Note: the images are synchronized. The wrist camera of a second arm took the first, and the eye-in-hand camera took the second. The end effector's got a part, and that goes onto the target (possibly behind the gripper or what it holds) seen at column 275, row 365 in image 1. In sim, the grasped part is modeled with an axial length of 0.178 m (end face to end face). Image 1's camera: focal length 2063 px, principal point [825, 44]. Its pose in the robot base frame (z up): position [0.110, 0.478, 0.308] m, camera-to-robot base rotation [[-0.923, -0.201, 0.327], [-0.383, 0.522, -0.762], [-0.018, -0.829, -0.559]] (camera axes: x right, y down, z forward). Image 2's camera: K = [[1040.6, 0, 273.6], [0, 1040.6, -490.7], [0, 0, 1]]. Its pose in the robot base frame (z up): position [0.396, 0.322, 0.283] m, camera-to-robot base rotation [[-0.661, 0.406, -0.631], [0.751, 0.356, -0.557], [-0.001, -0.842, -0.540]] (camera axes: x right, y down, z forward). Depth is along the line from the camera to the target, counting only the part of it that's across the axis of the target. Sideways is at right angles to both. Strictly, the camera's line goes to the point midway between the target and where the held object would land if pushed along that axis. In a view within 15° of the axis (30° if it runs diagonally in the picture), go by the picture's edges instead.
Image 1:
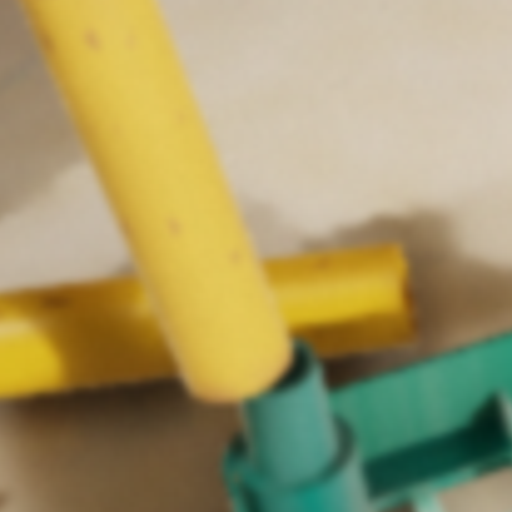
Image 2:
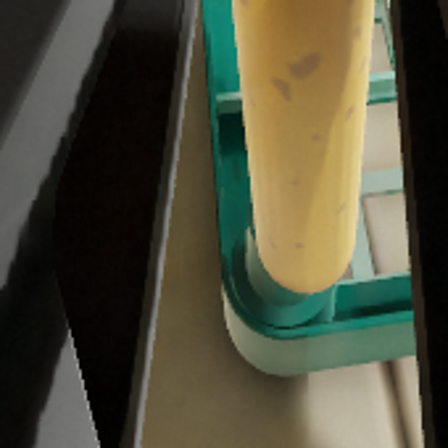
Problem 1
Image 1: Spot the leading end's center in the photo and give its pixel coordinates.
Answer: [239, 364]
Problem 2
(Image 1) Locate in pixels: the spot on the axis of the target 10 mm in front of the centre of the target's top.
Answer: [266, 325]
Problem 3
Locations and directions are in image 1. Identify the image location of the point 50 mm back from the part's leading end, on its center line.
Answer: [151, 149]
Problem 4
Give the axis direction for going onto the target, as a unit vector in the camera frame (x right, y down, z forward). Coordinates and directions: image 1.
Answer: [0.02, 0.83, 0.56]
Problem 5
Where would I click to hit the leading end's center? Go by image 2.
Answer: [305, 233]
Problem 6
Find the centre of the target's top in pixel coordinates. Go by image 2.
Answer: [284, 214]
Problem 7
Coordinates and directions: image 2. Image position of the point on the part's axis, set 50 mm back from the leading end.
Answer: [304, 135]
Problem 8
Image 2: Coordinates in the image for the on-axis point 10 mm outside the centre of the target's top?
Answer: [284, 191]
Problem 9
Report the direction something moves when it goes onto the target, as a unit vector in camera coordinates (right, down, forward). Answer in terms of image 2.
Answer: [0.00, 0.84, 0.54]
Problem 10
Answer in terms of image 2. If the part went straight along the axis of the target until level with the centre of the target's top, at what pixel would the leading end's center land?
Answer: [305, 247]
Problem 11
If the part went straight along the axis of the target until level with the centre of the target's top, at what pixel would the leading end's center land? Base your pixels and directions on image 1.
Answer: [245, 387]
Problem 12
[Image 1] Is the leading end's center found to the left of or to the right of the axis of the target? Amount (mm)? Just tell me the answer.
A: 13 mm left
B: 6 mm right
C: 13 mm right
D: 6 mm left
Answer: D
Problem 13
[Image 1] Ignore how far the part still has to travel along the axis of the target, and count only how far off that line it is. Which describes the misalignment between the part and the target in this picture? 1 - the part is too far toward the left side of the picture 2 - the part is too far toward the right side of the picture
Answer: 1
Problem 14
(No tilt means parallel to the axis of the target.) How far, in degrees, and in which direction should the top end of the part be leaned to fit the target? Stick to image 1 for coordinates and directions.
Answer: 7° to the right
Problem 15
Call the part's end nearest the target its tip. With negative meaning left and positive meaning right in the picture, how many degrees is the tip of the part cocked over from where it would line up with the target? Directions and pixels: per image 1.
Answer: 7°
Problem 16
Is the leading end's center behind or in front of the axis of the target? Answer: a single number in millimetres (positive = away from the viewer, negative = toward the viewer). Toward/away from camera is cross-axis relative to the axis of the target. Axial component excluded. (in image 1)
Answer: -4
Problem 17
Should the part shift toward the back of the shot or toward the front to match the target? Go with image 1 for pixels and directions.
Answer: Toward the back
